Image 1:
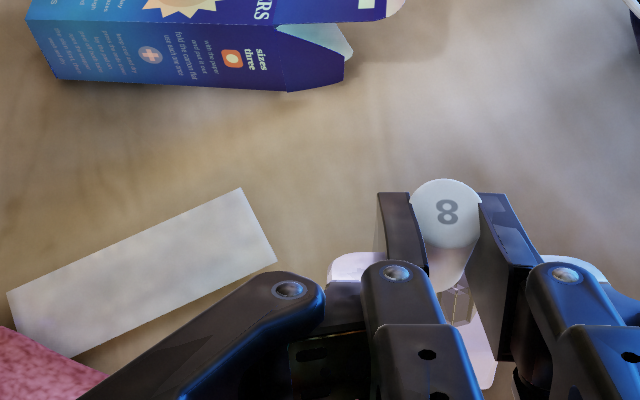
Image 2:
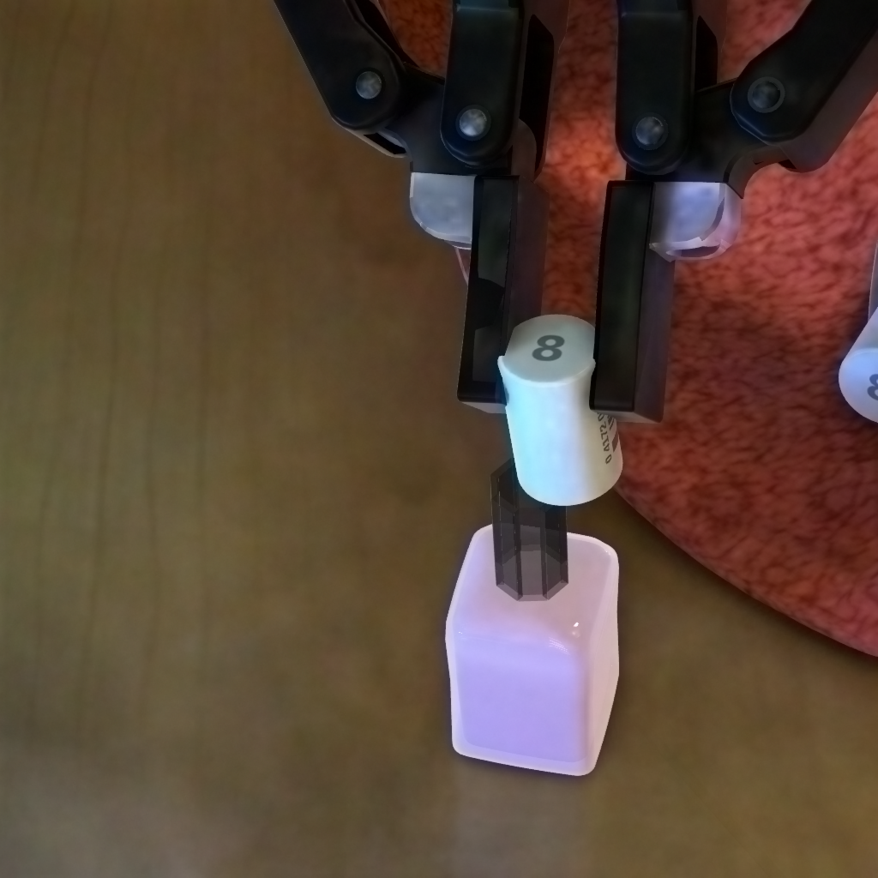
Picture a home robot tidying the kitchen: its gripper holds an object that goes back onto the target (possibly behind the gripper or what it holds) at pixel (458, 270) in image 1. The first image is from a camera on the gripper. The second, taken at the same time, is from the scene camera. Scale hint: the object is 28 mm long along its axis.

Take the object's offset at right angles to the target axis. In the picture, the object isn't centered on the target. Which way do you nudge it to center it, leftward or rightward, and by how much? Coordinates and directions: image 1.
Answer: Rightward, 7.5 mm

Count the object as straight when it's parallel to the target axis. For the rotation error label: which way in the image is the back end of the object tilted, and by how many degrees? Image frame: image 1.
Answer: Right, 7°

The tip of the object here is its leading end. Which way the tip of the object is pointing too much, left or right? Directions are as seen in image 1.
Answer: It points too much to the left.

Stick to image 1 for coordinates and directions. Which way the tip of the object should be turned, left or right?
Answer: It should be turned to the right.

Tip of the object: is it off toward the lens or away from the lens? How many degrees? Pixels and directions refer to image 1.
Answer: Away from the lens, 2°
